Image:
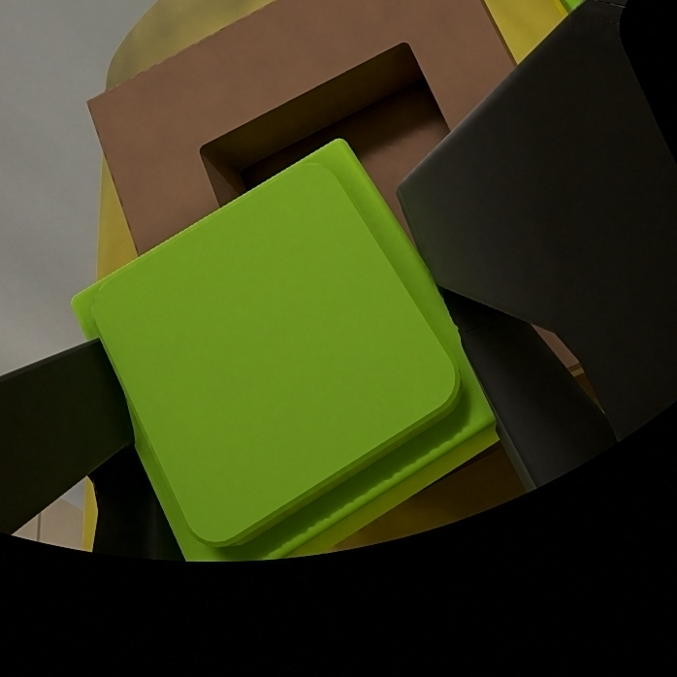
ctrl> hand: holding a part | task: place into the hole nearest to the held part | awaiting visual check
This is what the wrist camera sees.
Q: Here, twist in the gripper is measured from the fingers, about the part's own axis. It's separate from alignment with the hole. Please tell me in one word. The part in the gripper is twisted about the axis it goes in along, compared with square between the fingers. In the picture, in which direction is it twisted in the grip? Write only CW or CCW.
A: CCW
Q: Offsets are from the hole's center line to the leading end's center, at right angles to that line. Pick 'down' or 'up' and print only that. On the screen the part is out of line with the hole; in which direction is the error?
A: down
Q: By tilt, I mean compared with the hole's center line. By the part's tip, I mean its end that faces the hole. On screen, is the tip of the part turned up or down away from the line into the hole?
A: down
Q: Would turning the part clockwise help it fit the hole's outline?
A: Yes.
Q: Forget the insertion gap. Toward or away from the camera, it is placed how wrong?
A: Too much toward the camera
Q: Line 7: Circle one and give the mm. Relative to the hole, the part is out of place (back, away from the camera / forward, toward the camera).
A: Forward, toward the camera, 8.0 mm
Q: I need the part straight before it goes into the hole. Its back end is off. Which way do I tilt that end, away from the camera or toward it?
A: Away from the camera.
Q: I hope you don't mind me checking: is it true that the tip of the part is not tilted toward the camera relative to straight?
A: Yes
